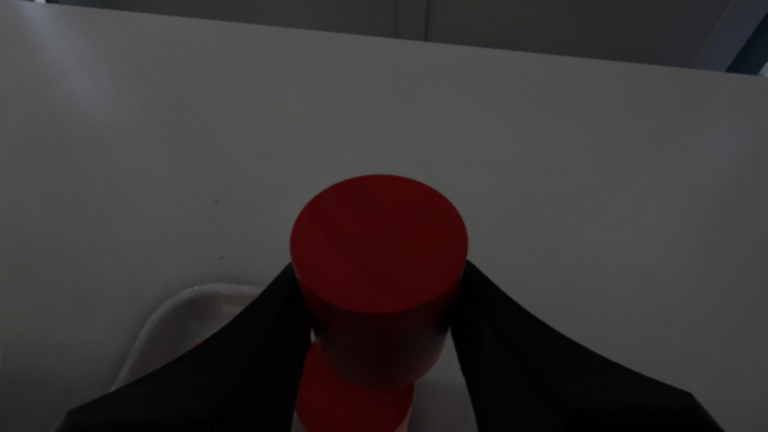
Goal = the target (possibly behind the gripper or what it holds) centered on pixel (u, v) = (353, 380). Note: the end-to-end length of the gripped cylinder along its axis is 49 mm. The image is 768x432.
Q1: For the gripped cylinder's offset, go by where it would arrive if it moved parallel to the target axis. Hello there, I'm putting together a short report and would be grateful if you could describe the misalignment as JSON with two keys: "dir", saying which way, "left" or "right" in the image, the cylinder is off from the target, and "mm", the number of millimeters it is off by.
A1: {"dir": "right", "mm": 11.8}

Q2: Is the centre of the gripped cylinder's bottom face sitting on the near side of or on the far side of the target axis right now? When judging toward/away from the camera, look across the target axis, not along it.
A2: far side

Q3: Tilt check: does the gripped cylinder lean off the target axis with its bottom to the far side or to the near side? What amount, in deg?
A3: near side, 2°

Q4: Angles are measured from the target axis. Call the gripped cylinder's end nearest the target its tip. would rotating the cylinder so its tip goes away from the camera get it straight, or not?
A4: yes

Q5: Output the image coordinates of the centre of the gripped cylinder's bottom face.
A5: (381, 323)

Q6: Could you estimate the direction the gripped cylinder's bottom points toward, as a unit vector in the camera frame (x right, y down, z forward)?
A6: [0.01, 0.67, 0.74]

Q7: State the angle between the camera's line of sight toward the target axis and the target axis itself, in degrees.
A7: 18°

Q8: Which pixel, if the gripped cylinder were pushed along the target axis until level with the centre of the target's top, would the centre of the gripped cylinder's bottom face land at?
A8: (381, 348)

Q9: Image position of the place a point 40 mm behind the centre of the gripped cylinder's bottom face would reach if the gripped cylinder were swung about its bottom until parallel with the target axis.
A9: (380, 257)
